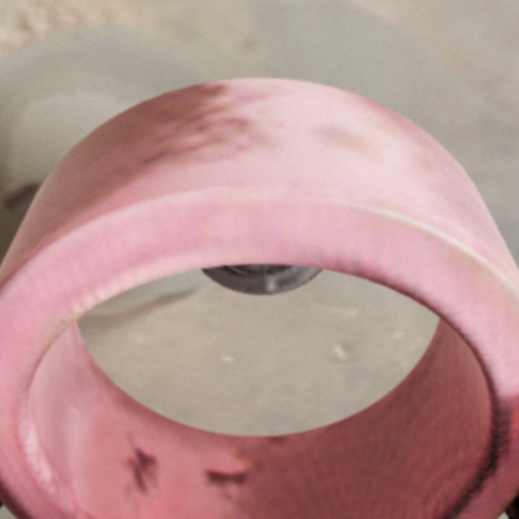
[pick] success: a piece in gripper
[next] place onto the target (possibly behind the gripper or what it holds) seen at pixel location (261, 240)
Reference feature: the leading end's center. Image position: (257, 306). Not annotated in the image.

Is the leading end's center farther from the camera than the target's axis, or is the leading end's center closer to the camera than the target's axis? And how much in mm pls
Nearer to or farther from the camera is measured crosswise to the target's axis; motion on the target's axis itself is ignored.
10.4 mm closer

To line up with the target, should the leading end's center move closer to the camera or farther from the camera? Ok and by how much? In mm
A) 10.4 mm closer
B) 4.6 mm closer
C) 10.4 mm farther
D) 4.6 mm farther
C

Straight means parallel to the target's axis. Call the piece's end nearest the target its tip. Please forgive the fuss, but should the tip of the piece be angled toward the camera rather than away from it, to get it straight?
Yes

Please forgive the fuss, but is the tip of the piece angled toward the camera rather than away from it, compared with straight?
No

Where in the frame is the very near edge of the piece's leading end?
(263, 74)

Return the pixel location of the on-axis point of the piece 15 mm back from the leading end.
(258, 377)

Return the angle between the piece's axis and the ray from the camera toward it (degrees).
38

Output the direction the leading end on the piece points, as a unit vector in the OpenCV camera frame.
[0.03, -0.44, 0.90]

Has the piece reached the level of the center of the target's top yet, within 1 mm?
No

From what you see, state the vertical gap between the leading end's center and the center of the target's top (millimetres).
29.7

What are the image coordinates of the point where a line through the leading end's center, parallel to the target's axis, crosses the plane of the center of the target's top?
(261, 192)
